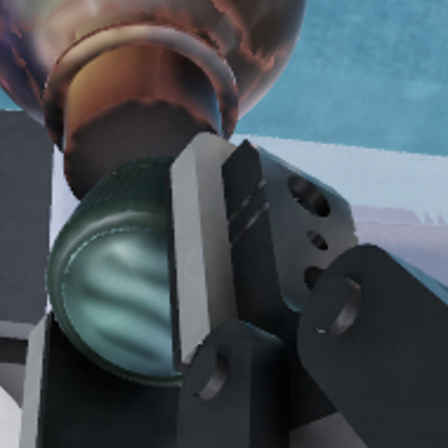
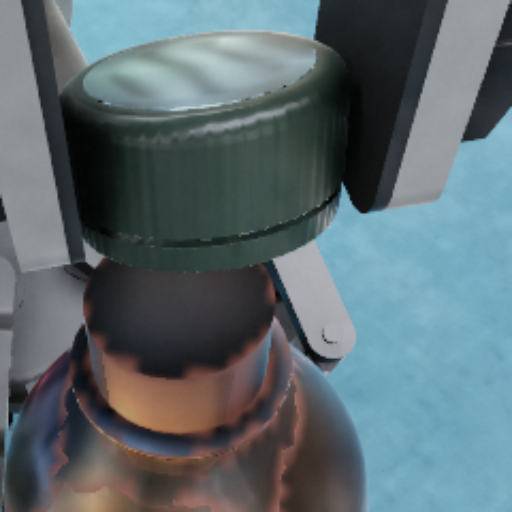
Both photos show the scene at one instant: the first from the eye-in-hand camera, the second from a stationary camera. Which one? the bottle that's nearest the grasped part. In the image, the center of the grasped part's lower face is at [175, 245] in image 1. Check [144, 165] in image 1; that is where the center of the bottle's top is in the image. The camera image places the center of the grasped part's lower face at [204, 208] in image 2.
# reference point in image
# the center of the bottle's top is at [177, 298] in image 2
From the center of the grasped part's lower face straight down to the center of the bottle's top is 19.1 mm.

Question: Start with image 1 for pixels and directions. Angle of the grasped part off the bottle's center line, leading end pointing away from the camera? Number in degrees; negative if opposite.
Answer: 12.6
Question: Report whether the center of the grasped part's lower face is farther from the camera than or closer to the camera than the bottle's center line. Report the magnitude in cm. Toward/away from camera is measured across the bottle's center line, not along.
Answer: Closer, 0.04 cm
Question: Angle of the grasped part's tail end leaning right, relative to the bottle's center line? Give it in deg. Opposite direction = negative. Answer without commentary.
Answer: -15.9
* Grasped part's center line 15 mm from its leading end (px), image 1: [148, 302]
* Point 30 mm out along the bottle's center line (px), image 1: [150, 303]
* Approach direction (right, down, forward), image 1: [-0.07, -0.73, 0.68]
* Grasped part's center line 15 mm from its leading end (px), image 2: [197, 74]
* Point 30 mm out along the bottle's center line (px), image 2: [174, 119]
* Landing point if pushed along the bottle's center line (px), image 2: [201, 312]
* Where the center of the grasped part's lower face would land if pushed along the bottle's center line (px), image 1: [169, 162]
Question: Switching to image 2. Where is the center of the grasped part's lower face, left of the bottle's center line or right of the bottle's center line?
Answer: Right
